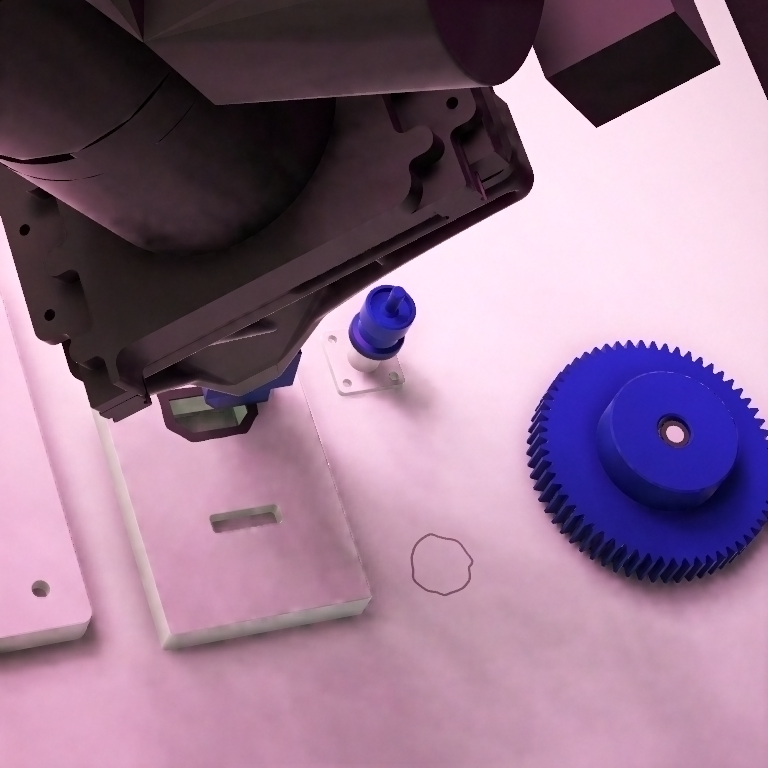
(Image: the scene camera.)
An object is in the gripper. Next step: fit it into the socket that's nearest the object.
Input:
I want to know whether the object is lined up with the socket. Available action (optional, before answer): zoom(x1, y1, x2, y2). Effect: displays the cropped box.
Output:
zoom(100, 310, 340, 550)
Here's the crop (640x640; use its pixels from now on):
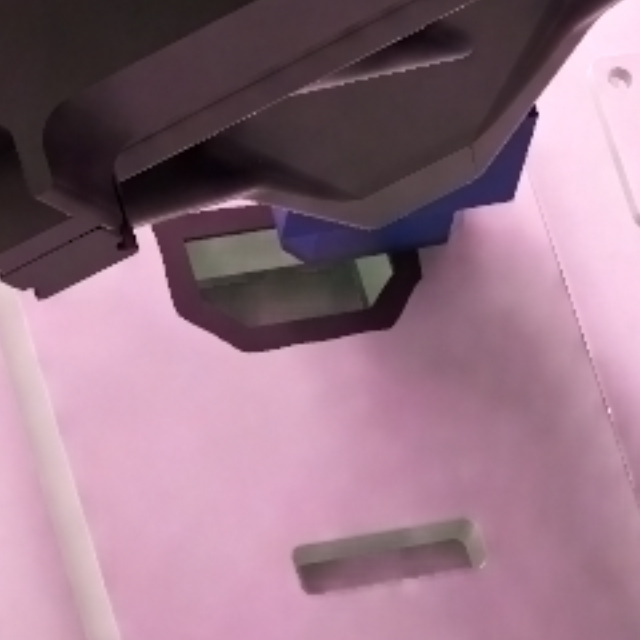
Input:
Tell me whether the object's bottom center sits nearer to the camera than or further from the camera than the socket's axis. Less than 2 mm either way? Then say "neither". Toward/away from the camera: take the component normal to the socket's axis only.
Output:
further
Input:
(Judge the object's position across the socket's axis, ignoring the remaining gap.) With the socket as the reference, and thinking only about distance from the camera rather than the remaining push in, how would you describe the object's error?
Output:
Further from the camera than the target
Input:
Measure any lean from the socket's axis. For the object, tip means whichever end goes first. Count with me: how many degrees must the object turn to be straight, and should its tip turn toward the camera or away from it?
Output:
4 degrees, toward the camera.
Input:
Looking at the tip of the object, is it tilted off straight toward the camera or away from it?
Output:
Away
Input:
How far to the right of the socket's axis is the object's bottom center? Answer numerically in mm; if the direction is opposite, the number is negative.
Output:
4
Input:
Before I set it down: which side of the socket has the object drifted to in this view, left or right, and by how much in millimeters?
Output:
Right, 4 millimeters
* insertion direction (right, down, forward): [-0.27, 0.48, 0.83]
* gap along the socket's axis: 2 mm
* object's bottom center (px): (367, 216)
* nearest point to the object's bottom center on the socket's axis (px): (299, 259)
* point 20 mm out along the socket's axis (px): (344, 160)
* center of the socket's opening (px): (294, 270)
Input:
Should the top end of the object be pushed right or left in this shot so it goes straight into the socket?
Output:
Right.
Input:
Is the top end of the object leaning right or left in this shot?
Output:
Left.
